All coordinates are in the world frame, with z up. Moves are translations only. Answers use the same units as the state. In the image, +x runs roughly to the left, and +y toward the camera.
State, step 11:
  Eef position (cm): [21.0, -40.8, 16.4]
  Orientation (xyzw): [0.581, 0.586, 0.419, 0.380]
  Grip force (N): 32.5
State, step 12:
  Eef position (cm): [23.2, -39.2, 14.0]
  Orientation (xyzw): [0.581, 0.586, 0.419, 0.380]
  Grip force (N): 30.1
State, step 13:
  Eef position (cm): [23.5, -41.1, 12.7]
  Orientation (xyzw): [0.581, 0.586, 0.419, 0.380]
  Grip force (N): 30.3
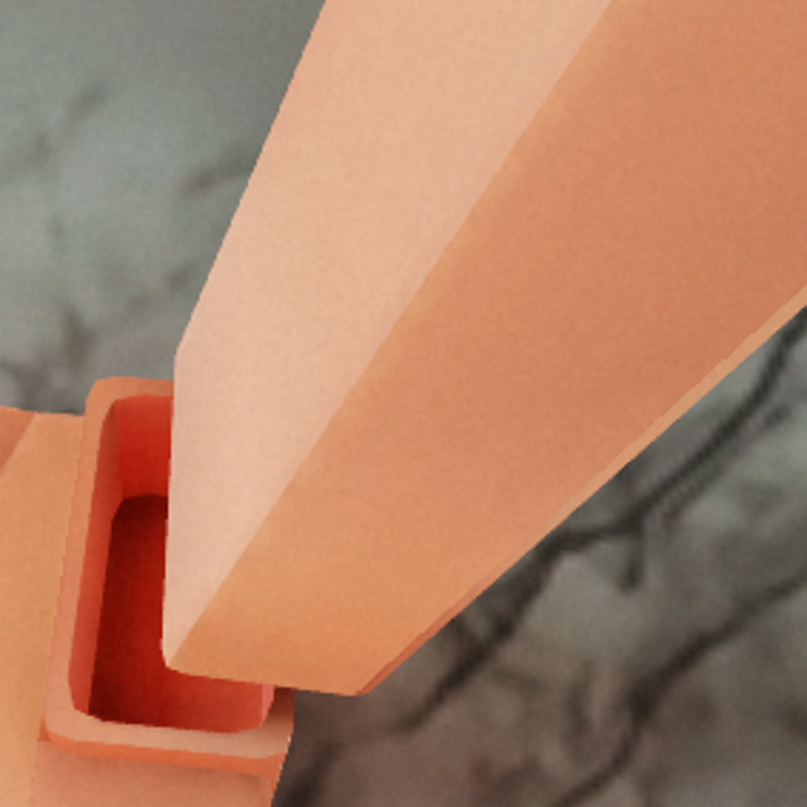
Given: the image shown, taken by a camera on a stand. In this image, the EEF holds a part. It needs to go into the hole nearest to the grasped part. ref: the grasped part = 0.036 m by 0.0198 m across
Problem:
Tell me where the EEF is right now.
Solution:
[23.5, -41.1, 12.7]

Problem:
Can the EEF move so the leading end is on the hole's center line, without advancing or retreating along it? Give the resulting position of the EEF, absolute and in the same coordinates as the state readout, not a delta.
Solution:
[24.3, -40.9, 12.7]

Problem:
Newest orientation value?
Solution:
[0.581, 0.586, 0.419, 0.380]
